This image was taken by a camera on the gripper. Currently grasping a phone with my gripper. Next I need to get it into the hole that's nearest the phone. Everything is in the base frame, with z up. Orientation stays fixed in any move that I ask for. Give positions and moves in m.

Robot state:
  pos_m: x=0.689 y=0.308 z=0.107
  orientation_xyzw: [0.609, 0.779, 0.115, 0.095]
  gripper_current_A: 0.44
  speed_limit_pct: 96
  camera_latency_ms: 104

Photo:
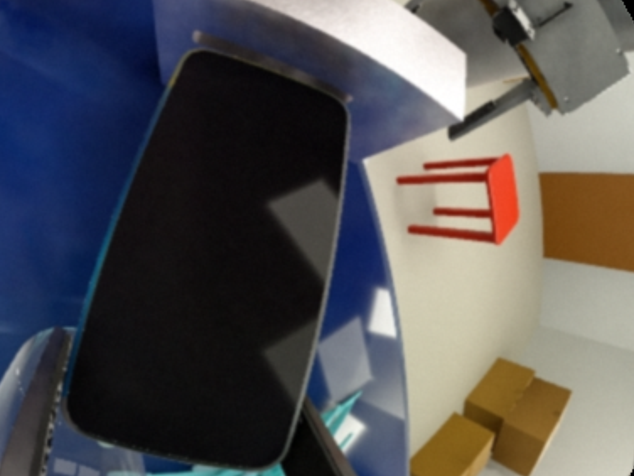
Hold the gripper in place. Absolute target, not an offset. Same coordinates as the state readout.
x=0.689 y=0.308 z=0.107

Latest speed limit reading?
96%
